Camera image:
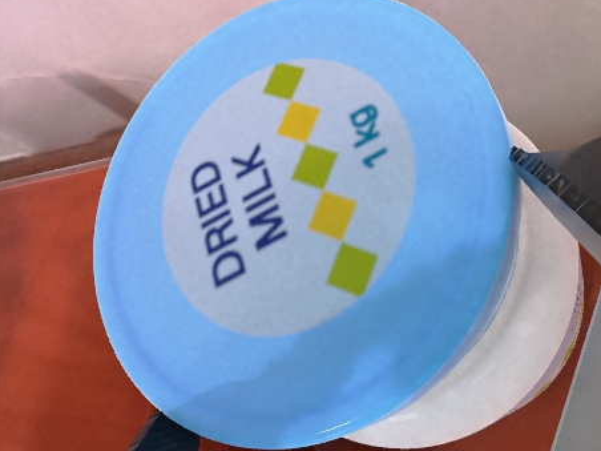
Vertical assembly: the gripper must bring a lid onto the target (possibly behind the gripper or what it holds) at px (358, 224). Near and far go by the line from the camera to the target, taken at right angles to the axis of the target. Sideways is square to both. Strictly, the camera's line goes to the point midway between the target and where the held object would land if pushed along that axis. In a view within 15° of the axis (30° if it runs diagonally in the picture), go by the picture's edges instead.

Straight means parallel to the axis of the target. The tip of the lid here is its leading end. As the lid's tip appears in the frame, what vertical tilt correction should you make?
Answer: Tip tilted down

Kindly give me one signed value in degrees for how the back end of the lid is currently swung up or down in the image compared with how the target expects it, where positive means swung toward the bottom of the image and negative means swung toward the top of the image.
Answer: +3°

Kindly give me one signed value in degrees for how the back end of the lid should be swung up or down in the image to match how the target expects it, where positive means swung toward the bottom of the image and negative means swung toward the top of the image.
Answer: -3°

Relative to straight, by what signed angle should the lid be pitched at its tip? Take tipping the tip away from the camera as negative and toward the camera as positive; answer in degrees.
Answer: +3°
